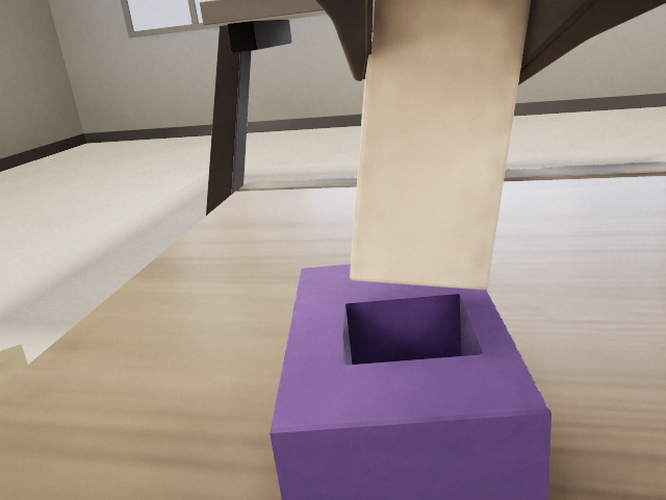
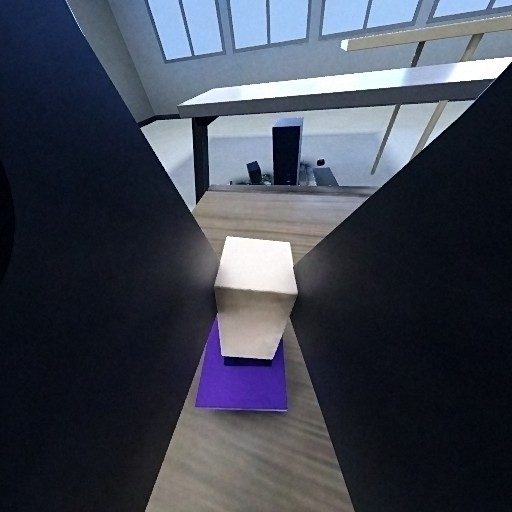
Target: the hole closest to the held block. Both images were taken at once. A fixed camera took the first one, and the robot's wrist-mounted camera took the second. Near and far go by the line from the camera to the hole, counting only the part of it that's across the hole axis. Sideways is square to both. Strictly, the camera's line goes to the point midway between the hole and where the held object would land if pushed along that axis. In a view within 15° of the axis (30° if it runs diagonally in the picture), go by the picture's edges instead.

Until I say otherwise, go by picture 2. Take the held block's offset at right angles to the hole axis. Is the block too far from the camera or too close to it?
Too close to the camera, by 1 mm.
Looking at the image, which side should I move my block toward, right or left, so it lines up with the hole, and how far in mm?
Left, 2 mm
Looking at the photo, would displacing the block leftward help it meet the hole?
Yes
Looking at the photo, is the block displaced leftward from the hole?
No
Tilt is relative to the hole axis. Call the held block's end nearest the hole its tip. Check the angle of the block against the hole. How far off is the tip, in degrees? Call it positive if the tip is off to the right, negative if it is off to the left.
-13°
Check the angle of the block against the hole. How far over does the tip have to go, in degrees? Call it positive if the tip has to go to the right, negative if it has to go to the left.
+13°
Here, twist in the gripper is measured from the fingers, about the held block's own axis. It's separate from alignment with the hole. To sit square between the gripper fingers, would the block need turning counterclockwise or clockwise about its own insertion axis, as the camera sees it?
Counterclockwise
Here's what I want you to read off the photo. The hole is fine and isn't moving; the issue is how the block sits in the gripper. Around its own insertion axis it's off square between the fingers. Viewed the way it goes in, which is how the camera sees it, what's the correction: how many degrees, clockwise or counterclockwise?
2 degrees counterclockwise
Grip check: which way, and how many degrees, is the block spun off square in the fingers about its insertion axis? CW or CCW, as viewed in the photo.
CW 2°
